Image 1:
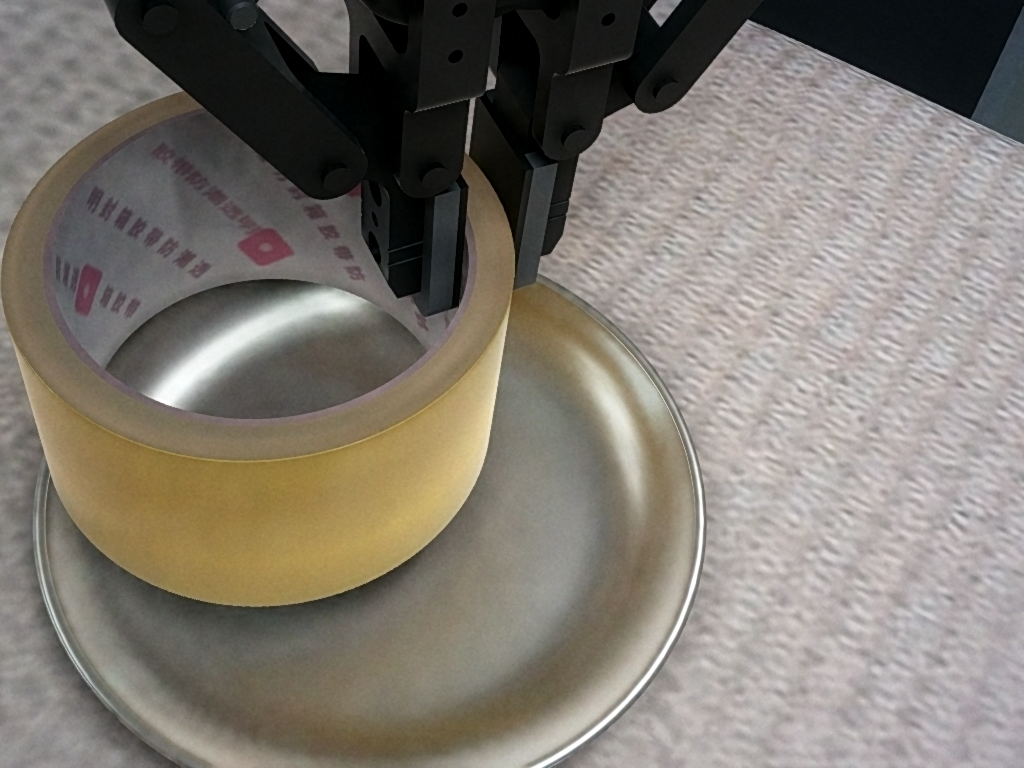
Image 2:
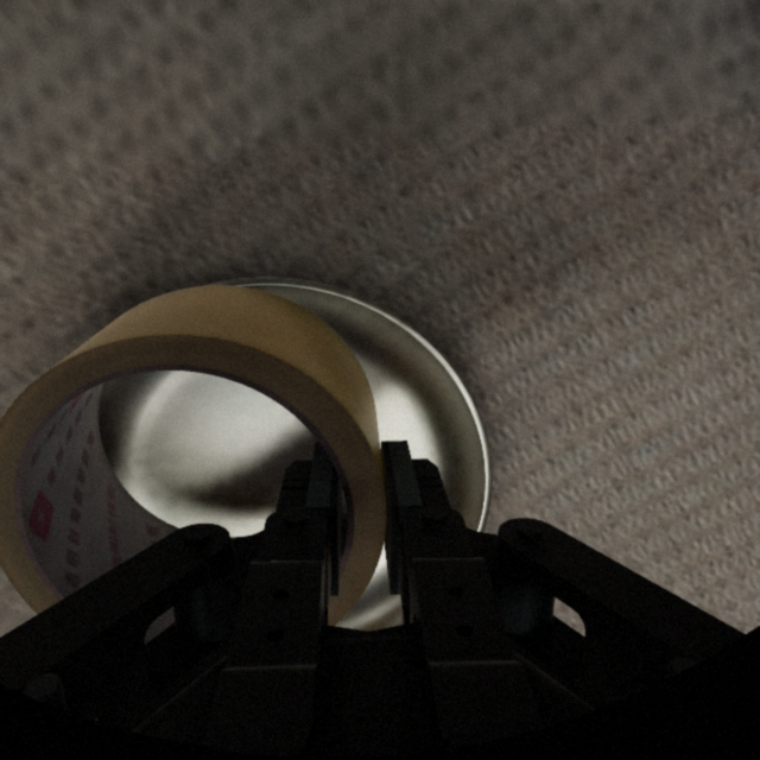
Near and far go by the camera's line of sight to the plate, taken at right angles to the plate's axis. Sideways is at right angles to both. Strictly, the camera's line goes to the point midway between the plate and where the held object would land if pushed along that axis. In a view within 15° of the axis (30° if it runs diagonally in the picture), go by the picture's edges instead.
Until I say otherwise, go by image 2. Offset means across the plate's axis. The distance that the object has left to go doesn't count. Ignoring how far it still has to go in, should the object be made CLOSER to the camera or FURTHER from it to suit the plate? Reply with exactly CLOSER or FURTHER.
FURTHER
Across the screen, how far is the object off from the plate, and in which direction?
22 mm to the left
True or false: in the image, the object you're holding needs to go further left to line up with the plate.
False
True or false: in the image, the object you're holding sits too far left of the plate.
True
